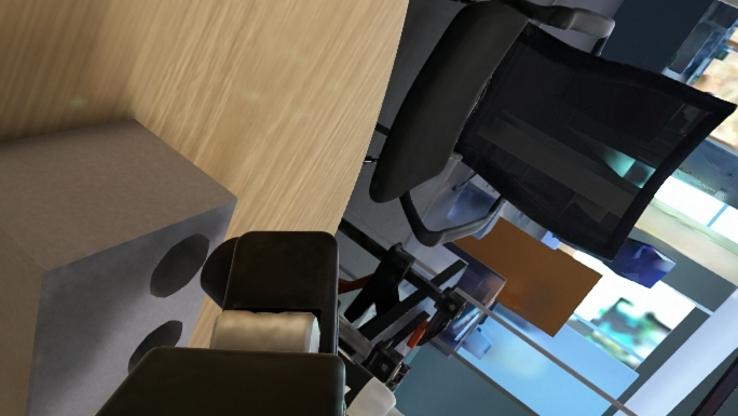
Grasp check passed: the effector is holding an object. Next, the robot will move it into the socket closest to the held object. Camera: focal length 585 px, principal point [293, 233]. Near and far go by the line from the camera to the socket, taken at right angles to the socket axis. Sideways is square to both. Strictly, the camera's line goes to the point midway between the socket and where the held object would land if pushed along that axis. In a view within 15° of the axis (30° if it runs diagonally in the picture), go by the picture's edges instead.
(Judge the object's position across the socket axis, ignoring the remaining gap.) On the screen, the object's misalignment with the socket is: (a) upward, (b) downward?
(a) upward
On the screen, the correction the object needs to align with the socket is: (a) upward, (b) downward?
(b) downward
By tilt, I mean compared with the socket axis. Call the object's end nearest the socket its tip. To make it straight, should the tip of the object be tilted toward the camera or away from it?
The tip should be tilted 10.4° toward the camera.
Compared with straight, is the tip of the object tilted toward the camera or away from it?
The tip is tilted 10.4° away from the camera.
